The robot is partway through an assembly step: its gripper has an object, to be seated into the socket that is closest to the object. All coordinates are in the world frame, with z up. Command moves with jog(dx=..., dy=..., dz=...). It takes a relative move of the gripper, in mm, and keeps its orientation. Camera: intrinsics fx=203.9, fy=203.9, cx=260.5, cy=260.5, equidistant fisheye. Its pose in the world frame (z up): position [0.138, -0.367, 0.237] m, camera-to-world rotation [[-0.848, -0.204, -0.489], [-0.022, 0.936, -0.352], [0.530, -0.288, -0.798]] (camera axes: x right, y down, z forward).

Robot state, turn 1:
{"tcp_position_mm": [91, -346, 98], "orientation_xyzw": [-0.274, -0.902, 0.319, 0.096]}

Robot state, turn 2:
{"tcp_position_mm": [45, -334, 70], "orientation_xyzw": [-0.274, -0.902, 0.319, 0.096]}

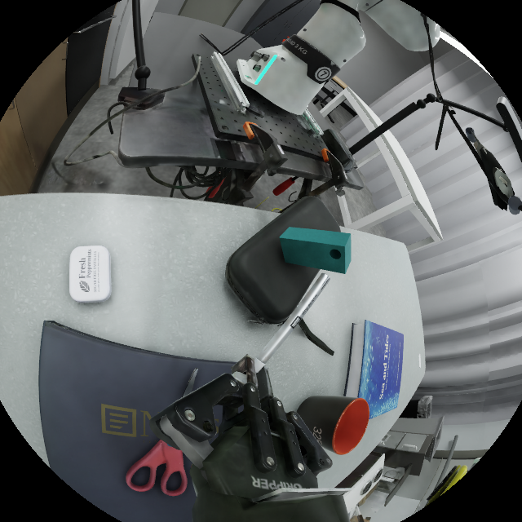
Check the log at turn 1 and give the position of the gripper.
[91, -346, 98]
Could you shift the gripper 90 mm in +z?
jog(dx=0, dy=0, dz=90)
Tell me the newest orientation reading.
[-0.274, -0.902, 0.319, 0.096]
